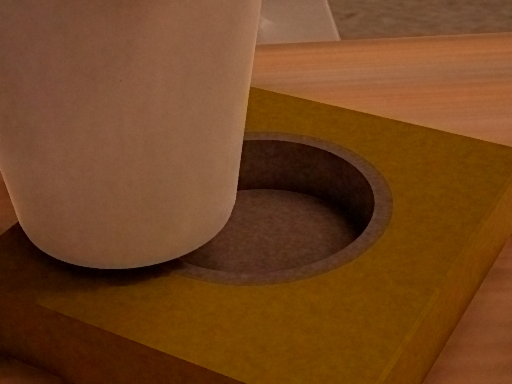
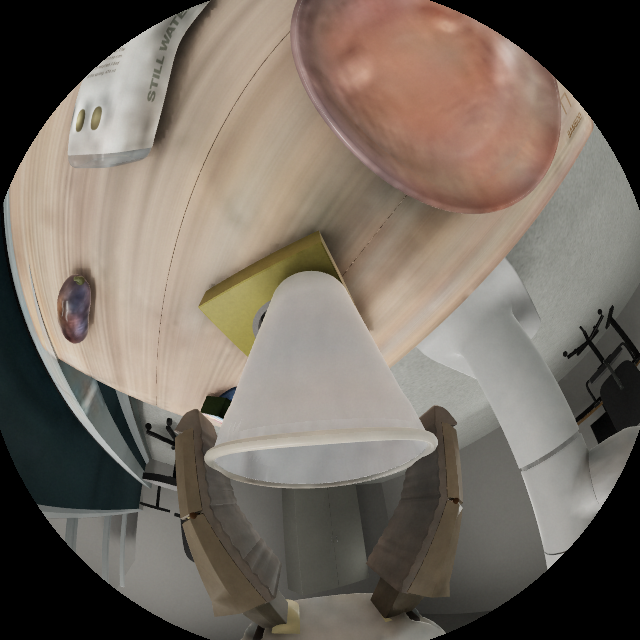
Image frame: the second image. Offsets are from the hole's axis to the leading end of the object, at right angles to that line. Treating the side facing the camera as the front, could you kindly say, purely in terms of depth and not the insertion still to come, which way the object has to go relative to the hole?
Toward the back
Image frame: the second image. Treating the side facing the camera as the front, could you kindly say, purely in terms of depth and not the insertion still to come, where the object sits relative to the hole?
In front of it
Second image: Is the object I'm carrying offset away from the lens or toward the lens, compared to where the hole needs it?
It's offset toward the lens.
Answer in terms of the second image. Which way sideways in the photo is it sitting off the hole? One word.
right
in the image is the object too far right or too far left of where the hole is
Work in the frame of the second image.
too far right
